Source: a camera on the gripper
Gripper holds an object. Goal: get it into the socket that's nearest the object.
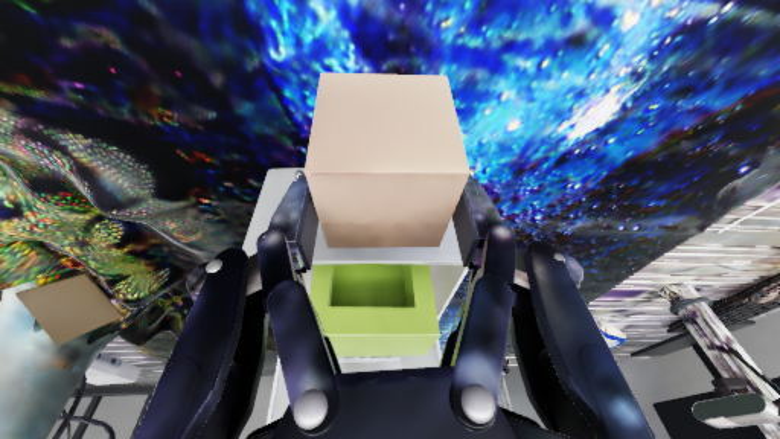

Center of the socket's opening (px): (372, 268)
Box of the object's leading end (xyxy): [327, 162, 439, 248]
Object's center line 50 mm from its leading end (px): (385, 133)
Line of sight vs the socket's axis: 31°
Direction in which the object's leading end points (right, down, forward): [-0.05, 0.53, 0.84]
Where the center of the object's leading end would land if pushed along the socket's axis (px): (371, 267)
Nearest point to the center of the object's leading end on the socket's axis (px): (383, 202)
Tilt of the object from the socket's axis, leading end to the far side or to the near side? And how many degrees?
Far side, 9°
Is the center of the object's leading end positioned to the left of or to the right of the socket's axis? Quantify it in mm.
Left, 0.3 mm
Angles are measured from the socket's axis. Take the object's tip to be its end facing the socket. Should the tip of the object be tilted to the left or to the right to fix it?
The tip should be tilted to the left.
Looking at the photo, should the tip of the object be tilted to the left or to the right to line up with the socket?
To the left.
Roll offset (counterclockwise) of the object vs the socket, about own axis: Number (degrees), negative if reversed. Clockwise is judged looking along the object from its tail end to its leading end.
0
